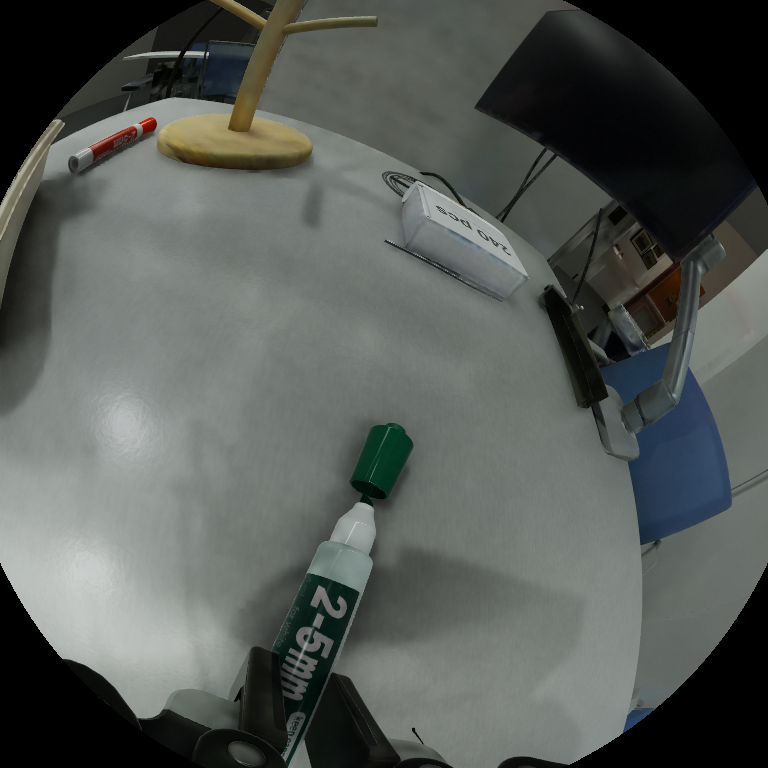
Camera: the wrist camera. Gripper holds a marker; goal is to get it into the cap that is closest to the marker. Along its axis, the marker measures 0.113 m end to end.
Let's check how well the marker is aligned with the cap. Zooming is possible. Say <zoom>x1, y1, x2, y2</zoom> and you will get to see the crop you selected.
<zoom>310, 430, 450, 570</zoom>
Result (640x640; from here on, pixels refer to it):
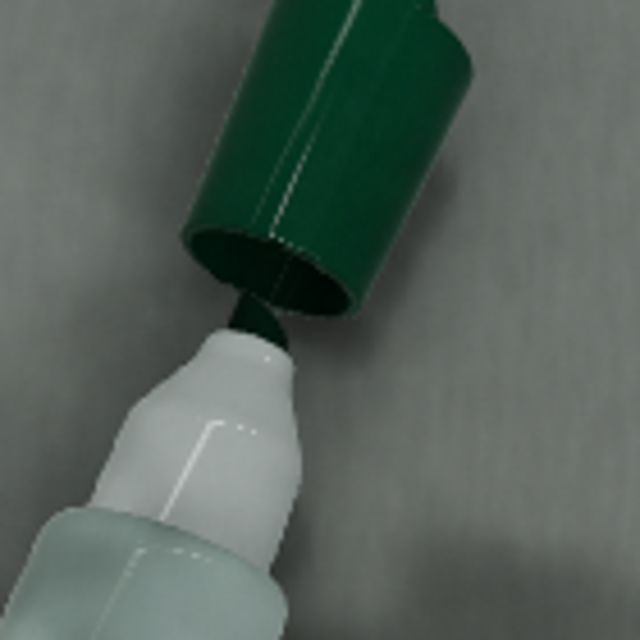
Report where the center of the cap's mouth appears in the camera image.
(269, 274)
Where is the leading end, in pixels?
(258, 298)
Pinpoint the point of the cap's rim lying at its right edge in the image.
(349, 308)
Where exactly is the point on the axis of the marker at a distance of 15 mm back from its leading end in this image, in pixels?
(190, 470)
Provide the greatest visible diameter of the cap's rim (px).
172
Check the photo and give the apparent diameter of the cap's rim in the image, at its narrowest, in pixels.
56
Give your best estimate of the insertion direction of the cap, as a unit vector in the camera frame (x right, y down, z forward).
[0.36, -0.69, 0.63]
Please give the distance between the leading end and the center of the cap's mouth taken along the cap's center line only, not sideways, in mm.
3.1
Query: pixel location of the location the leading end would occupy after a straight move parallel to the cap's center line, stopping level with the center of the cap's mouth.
(273, 264)
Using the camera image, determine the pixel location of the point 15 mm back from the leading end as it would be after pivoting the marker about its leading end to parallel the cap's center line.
(177, 474)
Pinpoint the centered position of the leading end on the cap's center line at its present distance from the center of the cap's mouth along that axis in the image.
(254, 308)
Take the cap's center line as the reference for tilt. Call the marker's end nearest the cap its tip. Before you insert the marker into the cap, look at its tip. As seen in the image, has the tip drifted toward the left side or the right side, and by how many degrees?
The left side, 3 degrees
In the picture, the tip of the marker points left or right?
left
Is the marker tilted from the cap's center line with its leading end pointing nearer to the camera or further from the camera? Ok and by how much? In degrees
9 degrees further
